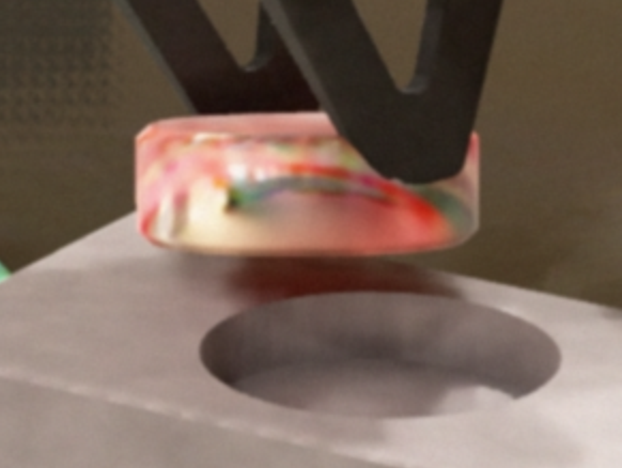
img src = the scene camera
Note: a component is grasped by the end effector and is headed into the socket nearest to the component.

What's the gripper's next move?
Swing the component's top 14 degrees nearer to the camera, pivoting on its bottom. Move the component 11.4 mm to the right and 23.6 mm nearer to the camera. Then push it straight in.

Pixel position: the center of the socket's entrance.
(380, 353)

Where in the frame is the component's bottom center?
(307, 241)

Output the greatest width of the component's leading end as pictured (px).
334

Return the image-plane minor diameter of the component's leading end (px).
32

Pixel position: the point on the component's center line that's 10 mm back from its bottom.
(307, 176)

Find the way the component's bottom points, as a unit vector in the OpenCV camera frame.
[0.00, 0.99, 0.11]

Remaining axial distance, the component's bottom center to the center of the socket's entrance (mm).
9.3 mm

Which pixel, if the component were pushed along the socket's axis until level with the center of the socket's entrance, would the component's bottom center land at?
(306, 298)

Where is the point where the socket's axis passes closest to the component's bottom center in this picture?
(381, 295)

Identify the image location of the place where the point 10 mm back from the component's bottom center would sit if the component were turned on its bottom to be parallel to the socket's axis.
(308, 179)
